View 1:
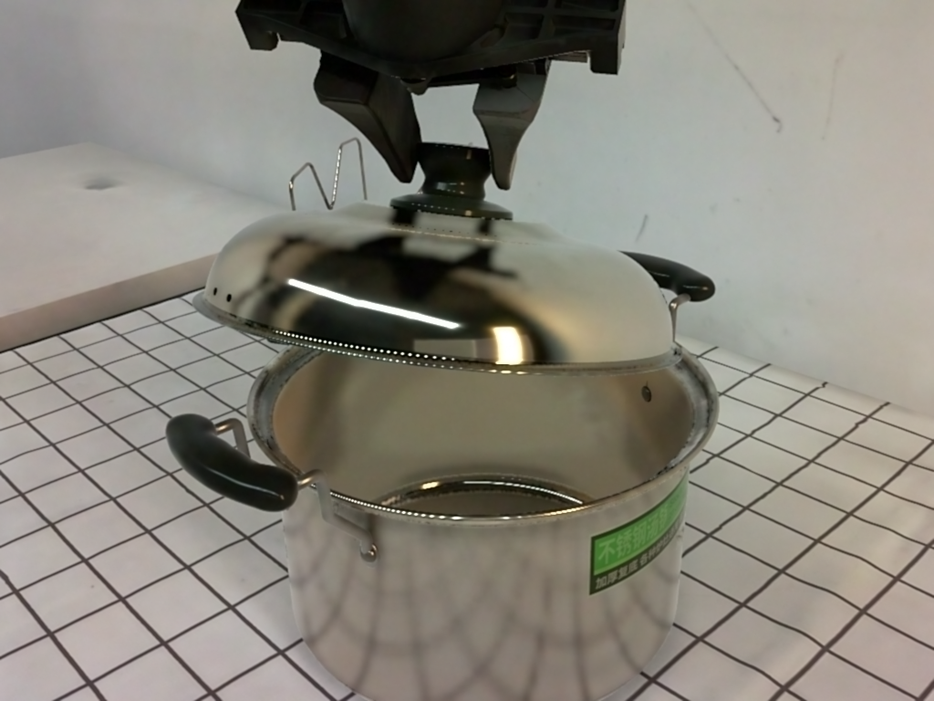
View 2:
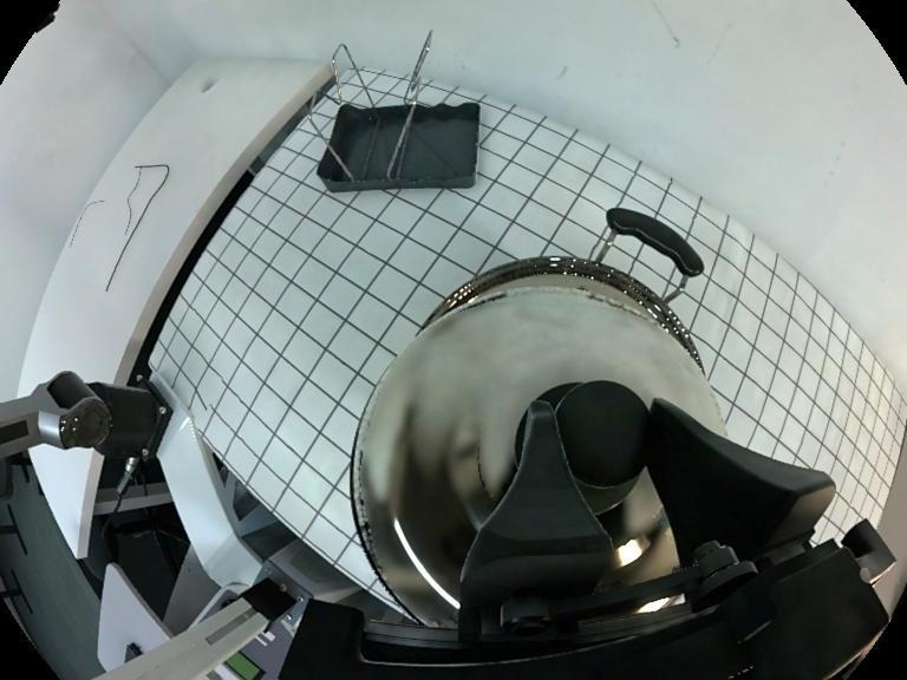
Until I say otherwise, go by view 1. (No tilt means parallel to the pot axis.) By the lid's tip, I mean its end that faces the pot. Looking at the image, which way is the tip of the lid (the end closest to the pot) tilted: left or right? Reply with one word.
left

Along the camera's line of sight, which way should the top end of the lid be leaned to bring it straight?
Toward the camera

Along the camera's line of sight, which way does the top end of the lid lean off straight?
Away from the camera

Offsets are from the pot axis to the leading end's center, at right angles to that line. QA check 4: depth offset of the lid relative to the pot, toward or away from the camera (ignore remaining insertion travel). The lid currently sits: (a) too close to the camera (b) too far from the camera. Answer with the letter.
a

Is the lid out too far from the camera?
No

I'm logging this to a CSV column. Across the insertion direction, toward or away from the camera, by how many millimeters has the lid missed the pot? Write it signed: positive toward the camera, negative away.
20.2

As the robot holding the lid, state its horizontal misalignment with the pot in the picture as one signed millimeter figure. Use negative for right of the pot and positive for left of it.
+19.0 mm

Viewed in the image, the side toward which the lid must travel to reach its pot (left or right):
Right
